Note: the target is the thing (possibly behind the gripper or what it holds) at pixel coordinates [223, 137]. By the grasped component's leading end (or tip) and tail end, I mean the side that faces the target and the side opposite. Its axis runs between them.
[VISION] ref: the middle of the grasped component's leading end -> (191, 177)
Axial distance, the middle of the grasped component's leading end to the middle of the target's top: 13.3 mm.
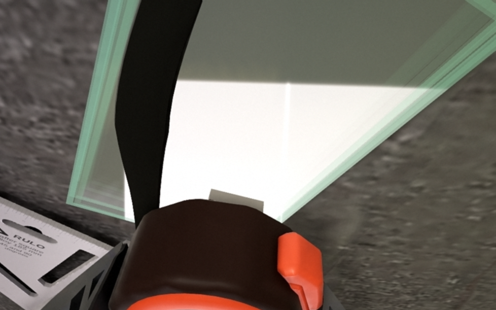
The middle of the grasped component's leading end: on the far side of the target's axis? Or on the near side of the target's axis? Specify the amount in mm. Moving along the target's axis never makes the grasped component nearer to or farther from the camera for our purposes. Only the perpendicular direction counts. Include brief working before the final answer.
Leading end at (191, 177), target at (223, 137)
Gap along the axis ≈ 13.3 mm
Pushed straight on, it lands at (197, 145)
Its miss has a component of 12.8 px to the far side
Scale that way ≈ 1.95 px/mm
Offset = 12.8 / 1.95 = 6.6 mm
Answer: 6.6 mm to the far side
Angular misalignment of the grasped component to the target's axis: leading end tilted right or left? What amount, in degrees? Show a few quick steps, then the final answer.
Leading end at (191, 177)
30 mm back along its center line: (169, 259)
If it were straight, that would be at (172, 266)
The difference has a component of 3.6 px left
At about 3.77 px/mm, that's 3.6 / 3.77 = 1.0 mm
Its tail end leans asin(1.0 / 30) = 2° that way, so its leading end points right
Answer: 2 deg right
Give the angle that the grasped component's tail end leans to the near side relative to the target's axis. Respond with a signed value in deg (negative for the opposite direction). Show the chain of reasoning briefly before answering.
Leading end at (191, 177)
30 mm back along its center line: (169, 259)
If it were straight, that would be at (172, 266)
The difference has a component of 5.4 px to the near side
At about 1.47 px/mm, that's 5.4 / 1.47 = 3.7 mm
Its tail end leans asin(3.7 / 30) = 7° that way, so its leading end points to the far side
Answer: +7
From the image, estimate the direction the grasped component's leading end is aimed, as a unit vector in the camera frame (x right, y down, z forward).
[0.10, -0.70, 0.71]
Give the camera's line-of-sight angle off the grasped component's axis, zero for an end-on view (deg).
48
